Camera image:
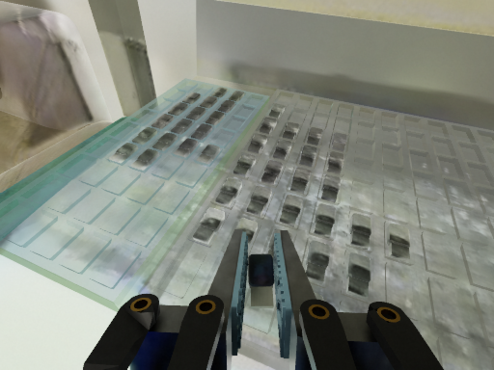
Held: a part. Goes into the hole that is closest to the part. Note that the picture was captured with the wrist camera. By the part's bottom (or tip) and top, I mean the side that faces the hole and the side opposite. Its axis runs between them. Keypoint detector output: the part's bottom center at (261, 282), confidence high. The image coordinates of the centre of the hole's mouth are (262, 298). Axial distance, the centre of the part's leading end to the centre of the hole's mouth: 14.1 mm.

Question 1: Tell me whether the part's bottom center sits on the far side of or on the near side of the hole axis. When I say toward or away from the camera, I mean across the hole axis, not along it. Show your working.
Bottom at (261, 282), hole at (262, 298)
Gap along the axis ≈ 14.1 mm
Pushed straight in, it lands at (259, 292)
Its miss has a component of 5.6 px to the far side
Scale that way ≈ 1.62 px/mm
Offset = 5.6 / 1.62 = 3.5 mm
Answer: Far side
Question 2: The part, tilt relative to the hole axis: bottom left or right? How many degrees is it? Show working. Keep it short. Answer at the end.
Bottom at (261, 282)
10 mm back along its center line: (261, 275)
If it were straight, that would be at (262, 273)
The difference has a component of 1.0 px left
At about 1.83 px/mm, that's 1.0 / 1.83 = 0.5 mm
Its top leans asin(0.5 / 10) = 3° that way, so its bottom points right
Answer: Right, 3°
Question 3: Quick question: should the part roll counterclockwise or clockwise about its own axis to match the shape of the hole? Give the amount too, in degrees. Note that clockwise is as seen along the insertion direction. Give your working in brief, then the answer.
Across its bottom, its midline runs from (248, 282) to (273, 281)
Matched to the hole, that would run from (249, 277) to (273, 286)
So it's rolled about 20° counterclockwise
Answer: Clockwise, 20°
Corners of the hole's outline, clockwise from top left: (256, 268), (284, 279), (269, 334), (236, 321)
